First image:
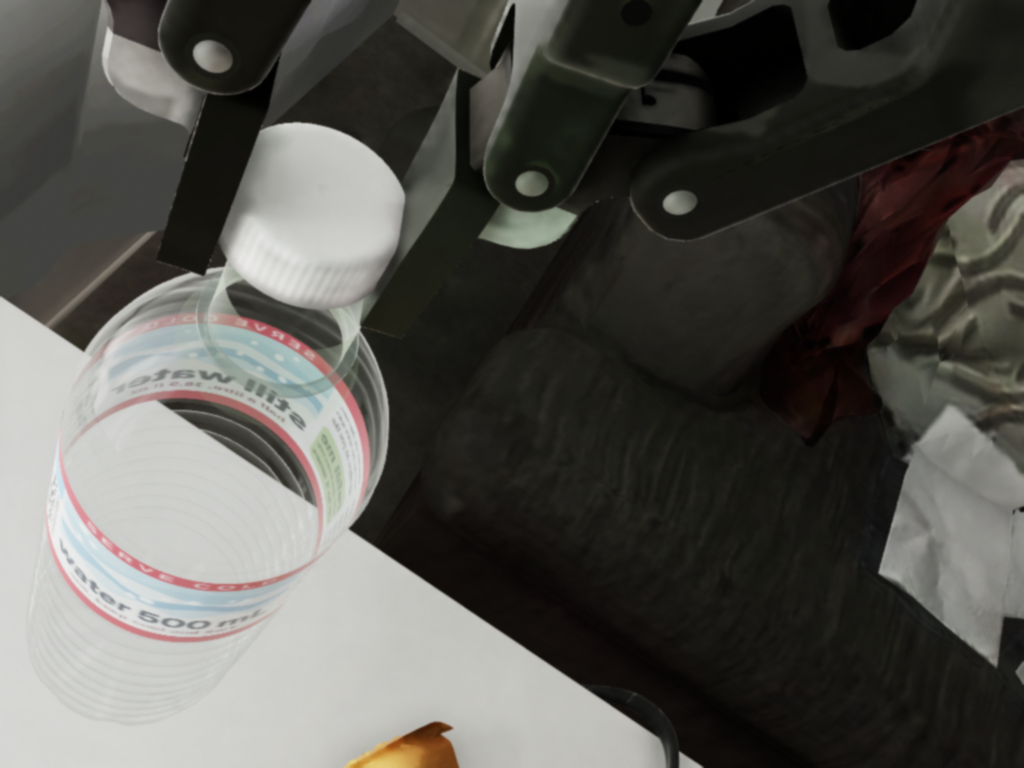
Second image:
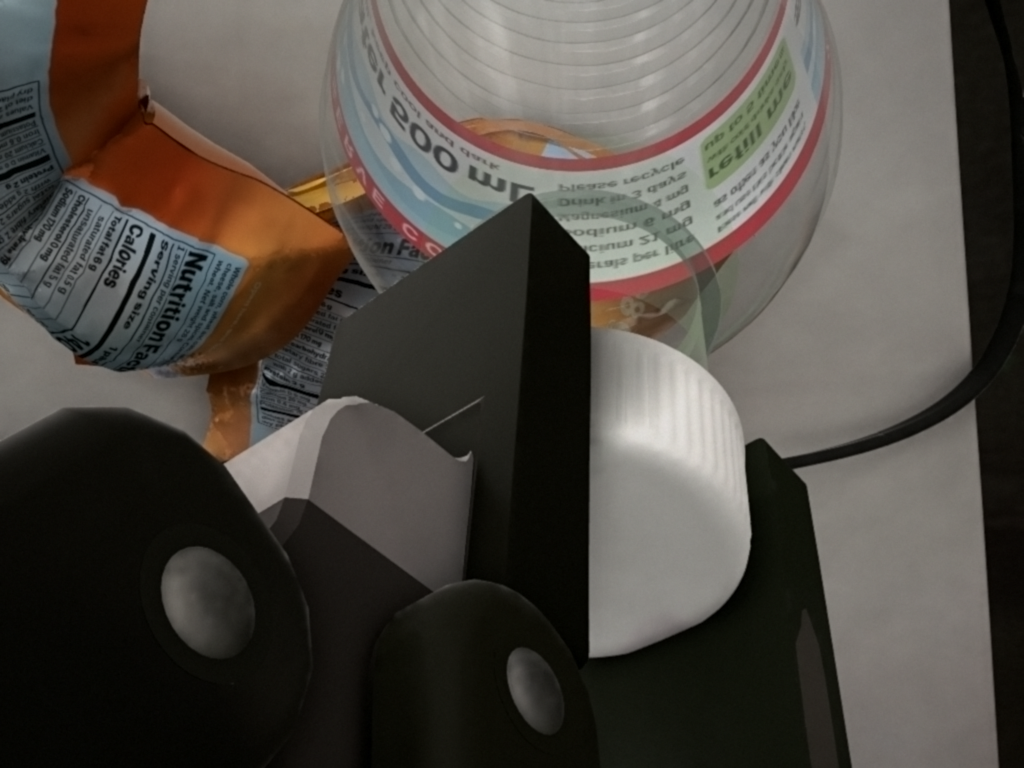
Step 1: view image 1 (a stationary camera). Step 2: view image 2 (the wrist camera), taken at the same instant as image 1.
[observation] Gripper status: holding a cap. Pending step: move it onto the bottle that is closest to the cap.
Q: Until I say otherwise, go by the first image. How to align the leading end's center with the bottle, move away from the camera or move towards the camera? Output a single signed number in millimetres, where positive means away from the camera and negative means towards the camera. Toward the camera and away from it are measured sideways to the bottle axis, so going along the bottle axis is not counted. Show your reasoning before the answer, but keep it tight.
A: The first image: leading end at [304, 234], bottle at [281, 323]
The second image: leading end at [576, 454], bottle at [577, 320]
Let g be the gap along the axis, d the offset away from the first image's camera, and s the offset to the right in the first image
s ≈ -2.5 mm
In the first image it looks 14.0 mm out along the axis: 0.6 g + 0.8 d + 0.01 s = 14.0
In the second image it looks 11.1 mm out along the axis: 0.6 g - 0.37 d + 0.71 s = 11.1
Solving: g = 22.1 mm, d = 1.0 mm
=> -1.0

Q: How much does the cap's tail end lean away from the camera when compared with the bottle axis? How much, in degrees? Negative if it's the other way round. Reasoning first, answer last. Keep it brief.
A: If it were straight, the cap would be seen about 42° from end-on
It's seen about 40° from end-on
Its tail end leans 42 - 40 = 2° towards the camera, so its leading end points away from the camera
=> -2

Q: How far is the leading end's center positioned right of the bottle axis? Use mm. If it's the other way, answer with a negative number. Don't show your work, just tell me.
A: -2.5
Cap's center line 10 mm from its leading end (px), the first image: [323, 194]
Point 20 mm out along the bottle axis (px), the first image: [314, 254]
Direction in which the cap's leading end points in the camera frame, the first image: [-0.44, 0.47, 0.77]
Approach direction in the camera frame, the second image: [0.04, -0.65, 0.76]
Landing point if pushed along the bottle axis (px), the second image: [575, 297]
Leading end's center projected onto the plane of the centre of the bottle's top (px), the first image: [269, 312]

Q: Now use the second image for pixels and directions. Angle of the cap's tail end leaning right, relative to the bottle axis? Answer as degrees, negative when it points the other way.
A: -1
